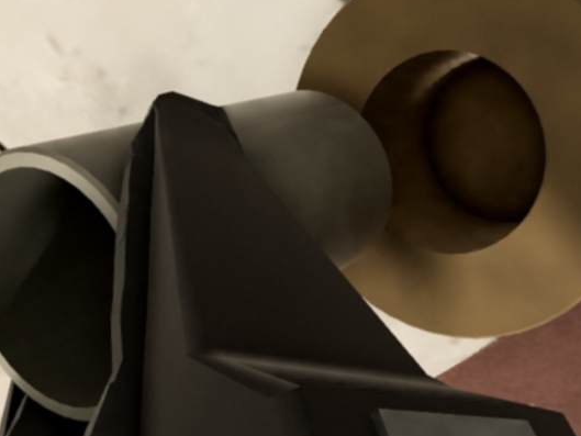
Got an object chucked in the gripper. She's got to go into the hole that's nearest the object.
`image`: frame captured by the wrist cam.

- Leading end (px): (311, 180)
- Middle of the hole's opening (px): (443, 153)
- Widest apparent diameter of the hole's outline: 204 px
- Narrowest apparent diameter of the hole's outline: 188 px
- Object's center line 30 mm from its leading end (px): (127, 257)
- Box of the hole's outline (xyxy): [355, 49, 545, 253]
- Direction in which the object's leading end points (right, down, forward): [0.47, -0.22, 0.85]
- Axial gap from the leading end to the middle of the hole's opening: 8 mm
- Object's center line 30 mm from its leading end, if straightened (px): (113, 226)
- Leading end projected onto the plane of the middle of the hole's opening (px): (344, 173)
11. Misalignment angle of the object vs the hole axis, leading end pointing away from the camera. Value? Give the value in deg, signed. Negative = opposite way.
1
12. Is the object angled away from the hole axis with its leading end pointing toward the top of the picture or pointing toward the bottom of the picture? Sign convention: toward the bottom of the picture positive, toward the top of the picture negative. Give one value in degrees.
-5
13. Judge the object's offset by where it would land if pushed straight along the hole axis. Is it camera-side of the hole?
No.
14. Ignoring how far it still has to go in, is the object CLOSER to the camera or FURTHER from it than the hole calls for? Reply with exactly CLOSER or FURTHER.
FURTHER
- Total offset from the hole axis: 14 mm
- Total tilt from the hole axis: 6 degrees
